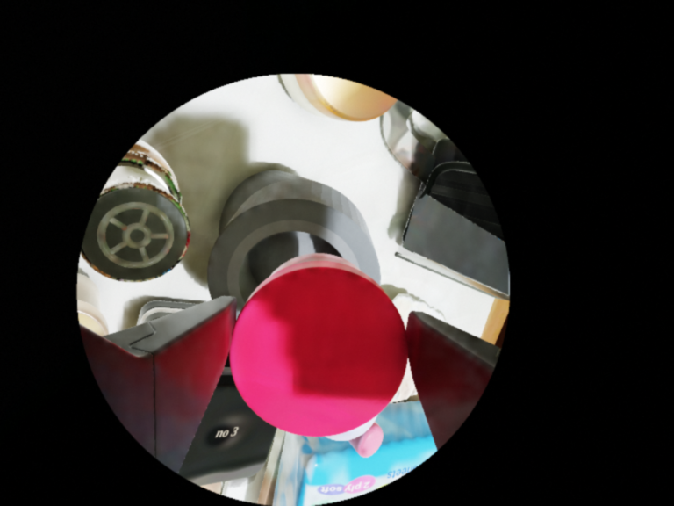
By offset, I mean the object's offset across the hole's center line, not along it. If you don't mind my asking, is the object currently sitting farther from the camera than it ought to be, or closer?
closer

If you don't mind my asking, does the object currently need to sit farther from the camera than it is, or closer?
farther

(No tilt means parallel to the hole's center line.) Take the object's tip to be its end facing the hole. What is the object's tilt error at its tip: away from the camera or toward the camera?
The tip is off by 13° away from the camera.

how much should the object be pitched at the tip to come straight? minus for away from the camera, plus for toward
+13°

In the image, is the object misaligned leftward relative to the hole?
No

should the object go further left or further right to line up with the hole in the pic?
further left

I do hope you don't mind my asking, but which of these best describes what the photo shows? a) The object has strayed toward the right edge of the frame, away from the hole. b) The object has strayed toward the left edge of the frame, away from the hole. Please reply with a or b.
a
